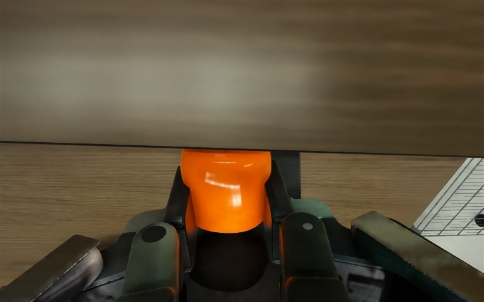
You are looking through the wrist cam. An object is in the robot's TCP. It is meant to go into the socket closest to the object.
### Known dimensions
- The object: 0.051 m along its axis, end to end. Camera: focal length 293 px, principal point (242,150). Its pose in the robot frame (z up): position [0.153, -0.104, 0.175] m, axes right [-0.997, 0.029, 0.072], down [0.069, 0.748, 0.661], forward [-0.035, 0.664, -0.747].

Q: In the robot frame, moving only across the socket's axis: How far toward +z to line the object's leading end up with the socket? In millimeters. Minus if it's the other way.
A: +8

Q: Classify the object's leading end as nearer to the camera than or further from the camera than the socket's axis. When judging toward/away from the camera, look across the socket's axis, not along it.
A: Further

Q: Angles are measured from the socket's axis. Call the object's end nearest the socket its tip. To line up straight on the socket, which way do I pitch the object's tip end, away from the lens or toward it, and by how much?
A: Away from the lens, 12°

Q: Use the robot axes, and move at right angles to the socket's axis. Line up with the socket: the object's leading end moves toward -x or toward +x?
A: +x

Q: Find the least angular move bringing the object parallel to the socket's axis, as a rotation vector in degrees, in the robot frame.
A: [-12, 0, 0]

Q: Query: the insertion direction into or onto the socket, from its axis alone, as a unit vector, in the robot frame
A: [0.00, 1.00, 0.00]

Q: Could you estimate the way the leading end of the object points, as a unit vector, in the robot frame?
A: [-0.01, 0.98, 0.20]
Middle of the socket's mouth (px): (227,251)
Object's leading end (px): (229,207)
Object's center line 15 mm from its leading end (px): (226,177)
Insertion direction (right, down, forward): [0.03, 0.75, 0.66]
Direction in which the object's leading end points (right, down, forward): [0.05, 0.86, 0.50]
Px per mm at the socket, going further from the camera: 2.1
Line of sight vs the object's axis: 49°
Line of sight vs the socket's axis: 30°
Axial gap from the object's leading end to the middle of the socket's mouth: 20 mm
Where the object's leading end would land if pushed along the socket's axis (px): (231,234)
